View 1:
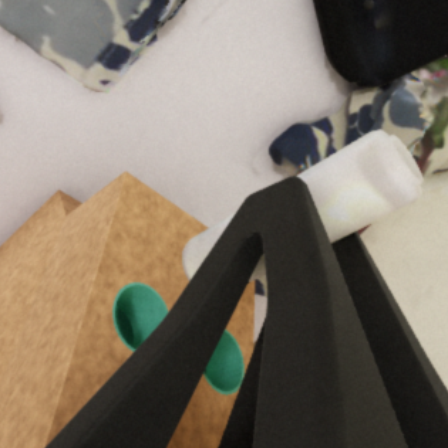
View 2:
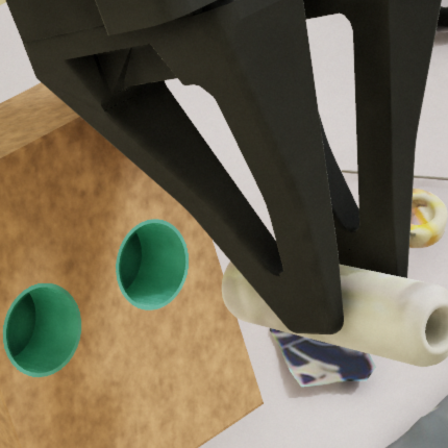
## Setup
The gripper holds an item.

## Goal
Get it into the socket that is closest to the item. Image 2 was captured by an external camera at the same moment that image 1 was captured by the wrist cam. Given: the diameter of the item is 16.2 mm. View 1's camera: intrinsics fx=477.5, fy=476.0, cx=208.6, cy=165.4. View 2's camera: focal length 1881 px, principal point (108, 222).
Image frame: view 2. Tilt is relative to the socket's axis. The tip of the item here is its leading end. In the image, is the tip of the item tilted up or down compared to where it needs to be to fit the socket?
up

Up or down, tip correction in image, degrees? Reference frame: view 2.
Down 2°

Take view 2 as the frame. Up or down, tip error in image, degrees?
Up 2°

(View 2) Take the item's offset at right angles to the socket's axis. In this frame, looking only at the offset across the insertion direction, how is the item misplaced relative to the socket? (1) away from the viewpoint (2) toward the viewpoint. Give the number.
1

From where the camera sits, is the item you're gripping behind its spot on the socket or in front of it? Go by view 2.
Behind
